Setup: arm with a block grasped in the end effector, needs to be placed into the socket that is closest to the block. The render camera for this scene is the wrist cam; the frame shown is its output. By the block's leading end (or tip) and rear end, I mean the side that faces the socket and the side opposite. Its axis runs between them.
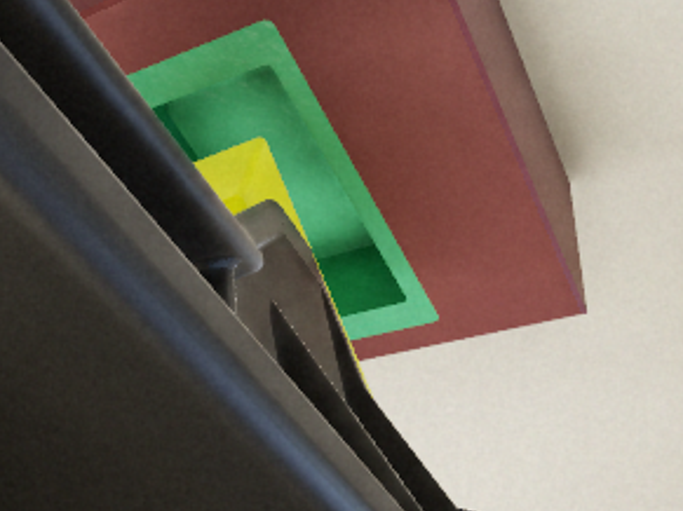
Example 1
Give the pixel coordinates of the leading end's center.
(250, 323)
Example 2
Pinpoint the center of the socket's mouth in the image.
(268, 217)
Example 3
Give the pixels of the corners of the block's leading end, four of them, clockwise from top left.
(99, 198), (264, 133), (393, 442), (238, 484)
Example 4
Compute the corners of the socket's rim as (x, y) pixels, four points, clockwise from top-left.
(110, 123), (269, 62), (408, 301), (267, 334)
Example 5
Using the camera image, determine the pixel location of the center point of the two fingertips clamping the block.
(177, 266)
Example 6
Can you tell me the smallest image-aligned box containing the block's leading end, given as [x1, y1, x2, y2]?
[99, 133, 393, 484]
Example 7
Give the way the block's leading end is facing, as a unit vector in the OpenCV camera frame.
[0.18, -0.41, 0.90]
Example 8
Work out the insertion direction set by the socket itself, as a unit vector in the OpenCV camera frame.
[0.17, -0.74, 0.65]
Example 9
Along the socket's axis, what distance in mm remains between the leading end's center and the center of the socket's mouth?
24.4 mm
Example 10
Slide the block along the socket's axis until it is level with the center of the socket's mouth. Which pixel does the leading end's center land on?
(265, 223)
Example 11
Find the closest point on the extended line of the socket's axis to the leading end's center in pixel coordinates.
(252, 317)
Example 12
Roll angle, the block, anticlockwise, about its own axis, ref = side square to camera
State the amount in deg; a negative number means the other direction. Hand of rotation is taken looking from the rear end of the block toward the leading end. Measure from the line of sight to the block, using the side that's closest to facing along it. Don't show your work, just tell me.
+36
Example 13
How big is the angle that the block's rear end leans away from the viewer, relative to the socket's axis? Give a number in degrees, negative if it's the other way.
-24
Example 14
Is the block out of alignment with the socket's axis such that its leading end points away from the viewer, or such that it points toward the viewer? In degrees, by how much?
Away, 24°
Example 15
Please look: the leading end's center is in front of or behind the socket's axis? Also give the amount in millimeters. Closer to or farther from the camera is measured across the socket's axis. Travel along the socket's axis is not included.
Behind, 1.6 mm
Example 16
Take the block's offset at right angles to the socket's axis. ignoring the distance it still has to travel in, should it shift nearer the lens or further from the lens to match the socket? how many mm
nearer the lens, 1.6 mm
